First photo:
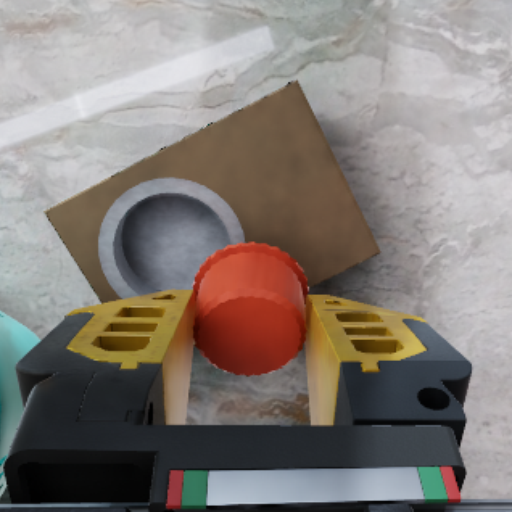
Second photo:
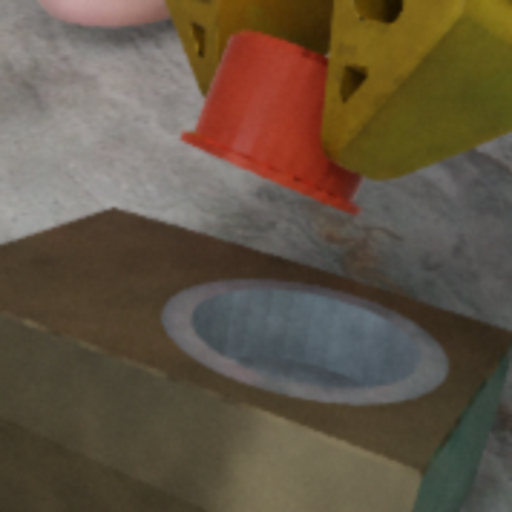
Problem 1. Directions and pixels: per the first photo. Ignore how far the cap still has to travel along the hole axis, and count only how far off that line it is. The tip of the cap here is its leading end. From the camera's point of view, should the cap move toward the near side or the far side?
Toward the near side.
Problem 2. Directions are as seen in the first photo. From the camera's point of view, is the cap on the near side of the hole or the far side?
The far side.
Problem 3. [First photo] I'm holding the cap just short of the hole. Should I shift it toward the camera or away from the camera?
I should shift it toward the camera.
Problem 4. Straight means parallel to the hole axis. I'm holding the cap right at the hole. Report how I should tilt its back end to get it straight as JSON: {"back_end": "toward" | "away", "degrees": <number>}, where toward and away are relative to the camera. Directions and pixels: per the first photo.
{"back_end": "toward", "degrees": 17.8}
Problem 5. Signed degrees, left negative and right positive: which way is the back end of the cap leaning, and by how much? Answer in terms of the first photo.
+5.0°
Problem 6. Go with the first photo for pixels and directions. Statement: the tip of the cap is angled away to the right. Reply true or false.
false
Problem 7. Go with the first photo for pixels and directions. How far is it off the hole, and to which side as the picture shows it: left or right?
25.1 mm to the right
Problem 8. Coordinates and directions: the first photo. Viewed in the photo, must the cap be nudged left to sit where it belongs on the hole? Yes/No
Yes
